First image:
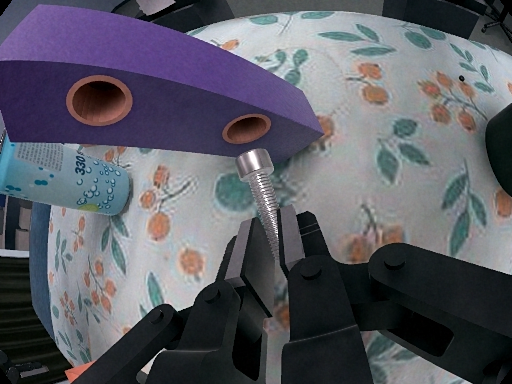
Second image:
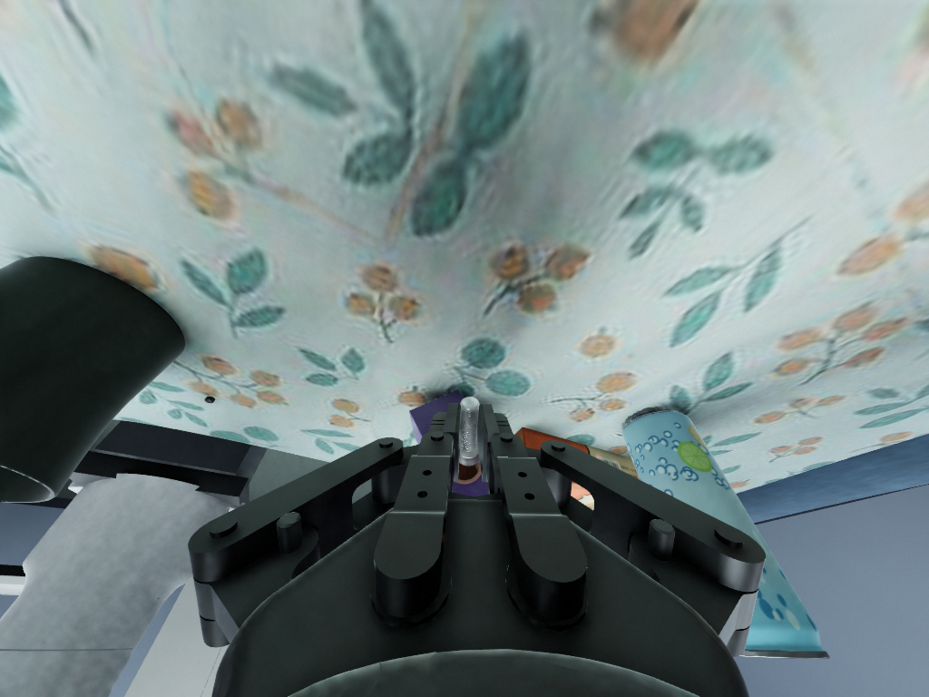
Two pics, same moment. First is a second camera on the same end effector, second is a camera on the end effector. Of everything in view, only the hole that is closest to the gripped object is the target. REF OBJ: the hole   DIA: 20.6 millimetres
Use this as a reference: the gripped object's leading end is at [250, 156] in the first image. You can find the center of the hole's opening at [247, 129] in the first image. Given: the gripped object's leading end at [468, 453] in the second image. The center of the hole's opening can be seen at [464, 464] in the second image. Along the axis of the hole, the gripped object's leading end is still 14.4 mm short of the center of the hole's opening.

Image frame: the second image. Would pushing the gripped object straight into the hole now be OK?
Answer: Not yet. Swing the gripped object's rear end 4 degrees toward the camera, pivoting on its leading end. Move the gripped object 2.3 mm left. Then push it straight in.
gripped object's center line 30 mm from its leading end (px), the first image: [271, 215]
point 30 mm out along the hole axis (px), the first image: [264, 183]
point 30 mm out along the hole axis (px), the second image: [465, 442]
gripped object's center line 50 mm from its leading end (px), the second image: [469, 403]
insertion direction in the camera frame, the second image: [-0.02, 0.71, 0.71]
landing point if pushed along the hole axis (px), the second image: [467, 463]
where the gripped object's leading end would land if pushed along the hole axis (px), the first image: [243, 132]
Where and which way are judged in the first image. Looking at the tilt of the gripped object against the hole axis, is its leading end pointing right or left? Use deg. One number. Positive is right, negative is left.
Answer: -1
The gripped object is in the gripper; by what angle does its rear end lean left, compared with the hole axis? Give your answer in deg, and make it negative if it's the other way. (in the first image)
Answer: -1
